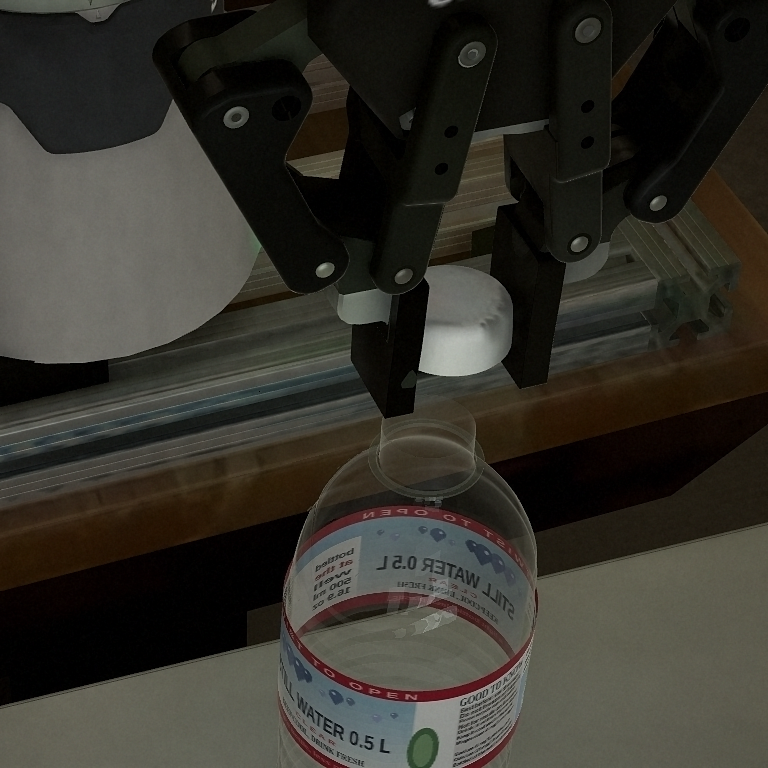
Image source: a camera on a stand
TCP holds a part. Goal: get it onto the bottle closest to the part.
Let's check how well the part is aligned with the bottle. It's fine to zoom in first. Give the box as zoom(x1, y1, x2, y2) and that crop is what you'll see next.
zoom(320, 240, 660, 580)
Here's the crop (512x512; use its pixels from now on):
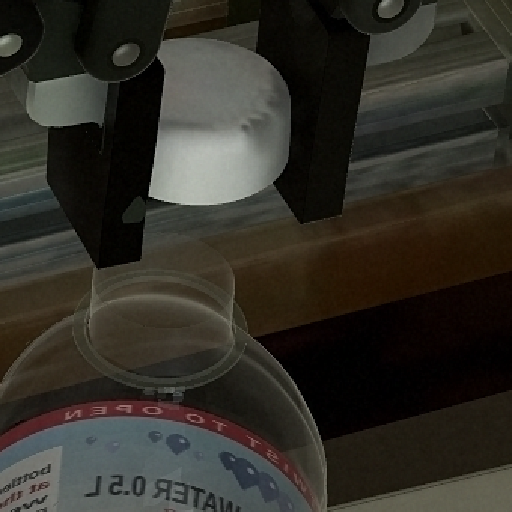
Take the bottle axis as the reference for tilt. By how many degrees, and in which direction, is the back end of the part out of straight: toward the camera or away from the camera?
3°, away from the camera
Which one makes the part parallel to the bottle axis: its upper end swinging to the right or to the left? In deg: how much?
Right, 1°
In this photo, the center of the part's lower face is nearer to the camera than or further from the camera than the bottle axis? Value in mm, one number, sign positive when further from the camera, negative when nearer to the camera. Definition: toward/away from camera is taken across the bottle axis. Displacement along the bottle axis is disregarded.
-4.8
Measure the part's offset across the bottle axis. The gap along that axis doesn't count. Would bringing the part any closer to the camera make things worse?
Yes
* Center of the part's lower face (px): x=193, y=149
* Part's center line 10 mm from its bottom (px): x=197, y=95
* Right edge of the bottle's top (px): x=235, y=285
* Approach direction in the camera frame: [-0.05, 0.75, 0.66]
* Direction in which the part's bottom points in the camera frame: [-0.03, 0.79, 0.61]
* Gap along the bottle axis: 31.0 mm
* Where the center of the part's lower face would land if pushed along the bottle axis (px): x=181, y=302
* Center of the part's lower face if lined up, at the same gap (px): x=175, y=127
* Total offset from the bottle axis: 5.7 mm
